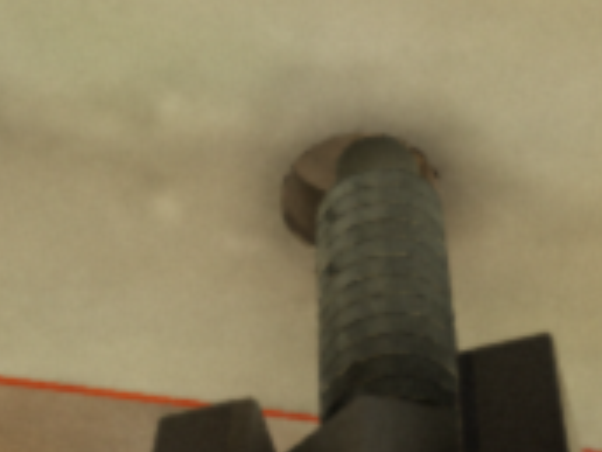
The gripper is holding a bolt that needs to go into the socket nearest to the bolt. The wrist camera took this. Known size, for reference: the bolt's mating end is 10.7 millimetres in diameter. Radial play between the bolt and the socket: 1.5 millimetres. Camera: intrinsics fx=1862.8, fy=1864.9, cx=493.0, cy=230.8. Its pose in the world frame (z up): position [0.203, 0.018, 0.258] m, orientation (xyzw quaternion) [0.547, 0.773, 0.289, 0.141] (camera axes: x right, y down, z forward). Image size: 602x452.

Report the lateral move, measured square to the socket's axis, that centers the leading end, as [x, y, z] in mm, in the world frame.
[4.1, 0.0, 0.0]
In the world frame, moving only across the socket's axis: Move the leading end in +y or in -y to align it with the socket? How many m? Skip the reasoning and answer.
0.000 m
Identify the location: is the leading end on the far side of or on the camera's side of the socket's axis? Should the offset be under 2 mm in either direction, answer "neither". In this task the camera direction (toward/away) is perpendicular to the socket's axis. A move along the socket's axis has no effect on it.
camera's side
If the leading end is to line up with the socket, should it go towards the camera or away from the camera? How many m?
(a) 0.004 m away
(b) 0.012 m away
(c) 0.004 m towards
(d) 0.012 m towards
a
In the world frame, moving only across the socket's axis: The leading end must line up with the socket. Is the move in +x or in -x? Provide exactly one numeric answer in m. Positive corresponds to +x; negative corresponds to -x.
+0.004
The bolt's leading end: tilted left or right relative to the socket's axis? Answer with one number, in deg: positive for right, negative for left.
+1
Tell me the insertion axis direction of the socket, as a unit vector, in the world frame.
[0.00, 0.00, -1.00]
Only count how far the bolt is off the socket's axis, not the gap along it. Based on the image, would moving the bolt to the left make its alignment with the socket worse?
No
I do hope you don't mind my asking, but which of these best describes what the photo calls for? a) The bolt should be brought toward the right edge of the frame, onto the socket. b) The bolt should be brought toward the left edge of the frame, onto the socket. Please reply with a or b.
b
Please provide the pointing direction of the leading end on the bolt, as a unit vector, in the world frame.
[0.00, 0.01, -1.00]
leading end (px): [376, 166]
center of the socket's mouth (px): [361, 199]
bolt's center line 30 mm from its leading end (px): [390, 388]
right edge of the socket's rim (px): [438, 193]
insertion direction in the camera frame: [-0.10, -0.60, 0.79]
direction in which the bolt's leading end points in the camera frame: [-0.09, -0.59, 0.80]
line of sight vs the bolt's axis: 35°
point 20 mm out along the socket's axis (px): [371, 342]
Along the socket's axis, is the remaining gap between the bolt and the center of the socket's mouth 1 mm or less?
yes
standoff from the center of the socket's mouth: 0.000 m
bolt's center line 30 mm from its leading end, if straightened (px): [394, 391]
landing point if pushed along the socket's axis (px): [376, 164]
